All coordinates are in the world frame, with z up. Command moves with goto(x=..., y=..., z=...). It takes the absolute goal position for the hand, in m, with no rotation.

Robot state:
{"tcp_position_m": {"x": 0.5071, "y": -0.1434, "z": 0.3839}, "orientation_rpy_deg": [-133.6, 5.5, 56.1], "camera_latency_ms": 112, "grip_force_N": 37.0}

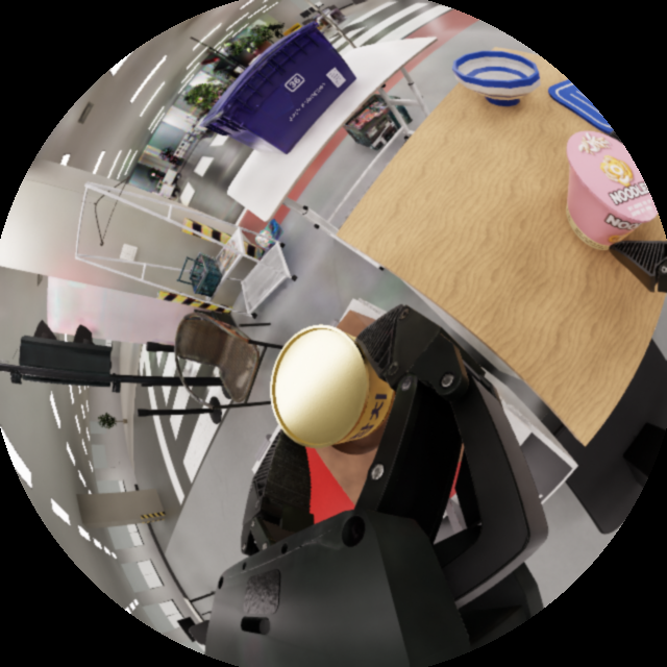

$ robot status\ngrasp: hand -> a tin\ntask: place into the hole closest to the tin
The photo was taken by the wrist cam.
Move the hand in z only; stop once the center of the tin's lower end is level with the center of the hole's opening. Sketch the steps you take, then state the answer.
Now at {"x": 0.5071, "y": -0.1434, "z": 0.3839}
Move by {"x": 0.0000, "y": 0.0000, "z": -0.0117}
x: 0.5071 + 0.0000 = 0.5071
y: -0.1434 + 0.0000 = -0.1434
z: 0.3839 - 0.0117 = 0.3722
Answer: goto(x=0.5071, y=-0.1434, z=0.3722)
